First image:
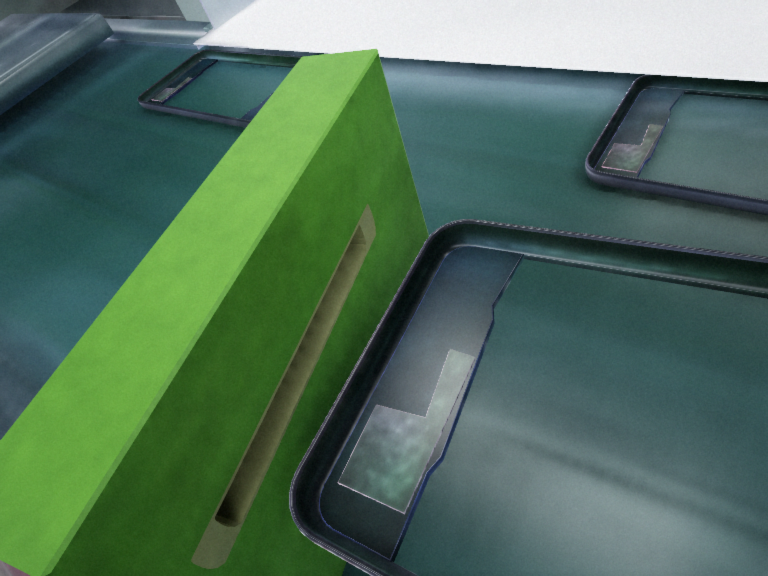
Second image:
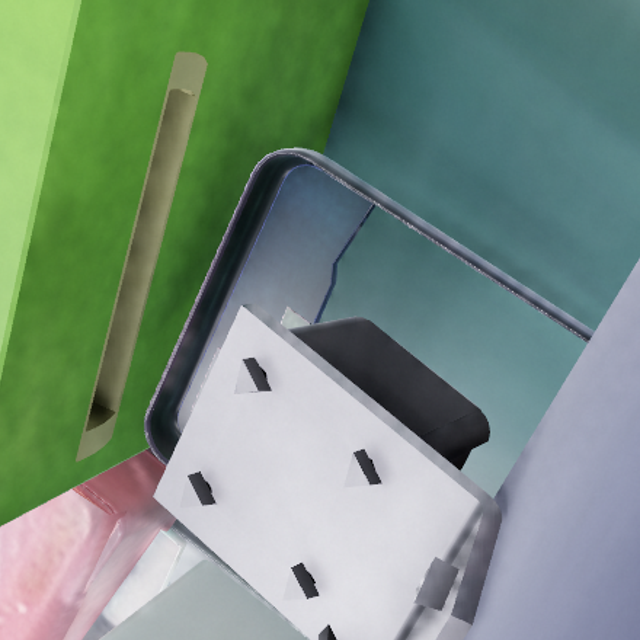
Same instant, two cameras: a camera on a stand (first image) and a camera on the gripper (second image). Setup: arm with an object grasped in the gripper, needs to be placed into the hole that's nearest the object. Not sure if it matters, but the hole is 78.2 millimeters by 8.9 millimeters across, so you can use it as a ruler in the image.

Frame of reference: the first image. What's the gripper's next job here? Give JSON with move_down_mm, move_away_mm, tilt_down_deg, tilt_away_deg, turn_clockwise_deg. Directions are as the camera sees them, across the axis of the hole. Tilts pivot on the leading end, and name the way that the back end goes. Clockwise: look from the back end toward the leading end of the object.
{"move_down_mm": 3.5, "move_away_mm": 1.6, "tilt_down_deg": -7, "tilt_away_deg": 5, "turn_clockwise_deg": 1}
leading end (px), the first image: (373, 349)
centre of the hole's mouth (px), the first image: (307, 354)
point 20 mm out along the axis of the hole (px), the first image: (385, 367)
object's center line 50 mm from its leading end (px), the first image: (620, 422)
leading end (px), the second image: (207, 293)
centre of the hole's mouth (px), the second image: (139, 266)
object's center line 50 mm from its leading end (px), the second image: (410, 426)
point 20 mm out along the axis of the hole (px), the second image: (225, 305)
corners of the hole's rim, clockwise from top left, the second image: (169, 89), (198, 89), (114, 419), (85, 432)
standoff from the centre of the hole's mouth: 17.2 mm
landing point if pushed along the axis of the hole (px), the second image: (132, 258)
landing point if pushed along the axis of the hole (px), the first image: (306, 339)
